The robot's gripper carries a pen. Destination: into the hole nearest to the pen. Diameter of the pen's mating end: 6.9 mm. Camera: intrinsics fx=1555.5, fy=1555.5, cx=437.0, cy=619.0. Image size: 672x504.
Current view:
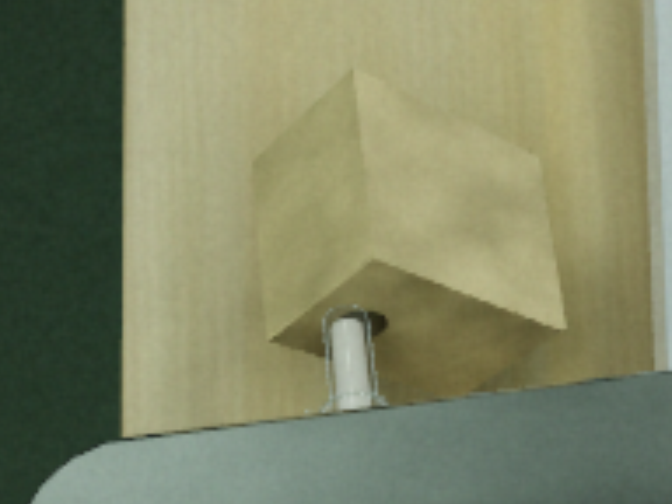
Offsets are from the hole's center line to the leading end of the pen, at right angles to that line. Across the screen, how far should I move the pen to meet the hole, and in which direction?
2.1 mm to the right

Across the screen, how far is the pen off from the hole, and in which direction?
2.1 mm to the left

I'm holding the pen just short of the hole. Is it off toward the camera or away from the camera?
It's off toward the camera.

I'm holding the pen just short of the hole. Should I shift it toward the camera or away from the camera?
I should shift it away from the camera.
